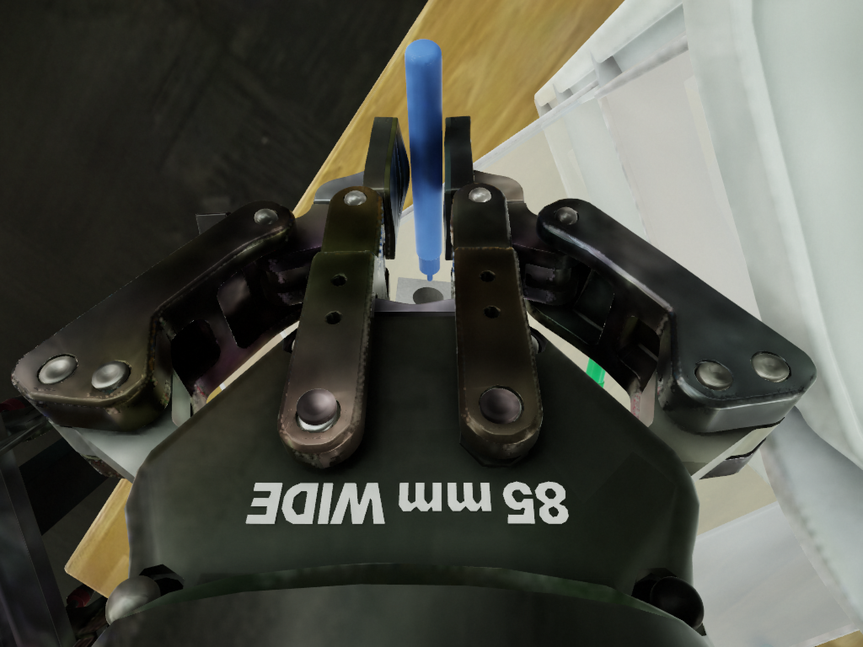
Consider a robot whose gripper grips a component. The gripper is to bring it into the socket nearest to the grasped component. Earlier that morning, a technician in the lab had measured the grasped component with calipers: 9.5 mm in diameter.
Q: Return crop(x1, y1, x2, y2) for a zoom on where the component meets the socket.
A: crop(360, 230, 500, 370)
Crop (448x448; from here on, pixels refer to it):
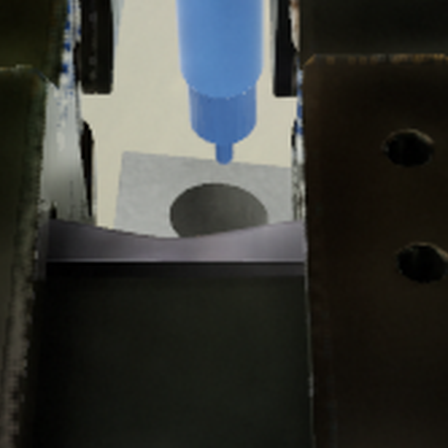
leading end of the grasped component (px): (224, 160)
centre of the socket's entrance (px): (219, 217)
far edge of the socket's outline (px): (223, 183)
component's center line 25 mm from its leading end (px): (220, 37)
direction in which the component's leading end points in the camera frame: [0.01, 0.47, 0.88]
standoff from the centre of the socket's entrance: 7.2 mm
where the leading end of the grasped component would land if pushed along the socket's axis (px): (219, 202)
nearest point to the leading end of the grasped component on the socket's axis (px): (224, 176)

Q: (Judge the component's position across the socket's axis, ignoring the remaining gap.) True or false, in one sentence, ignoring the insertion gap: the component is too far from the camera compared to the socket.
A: True, it is too far from the camera.

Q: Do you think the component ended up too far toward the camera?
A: No

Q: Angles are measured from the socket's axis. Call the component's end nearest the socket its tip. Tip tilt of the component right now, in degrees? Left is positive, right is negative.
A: -5°

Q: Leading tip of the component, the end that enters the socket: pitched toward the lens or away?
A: Away
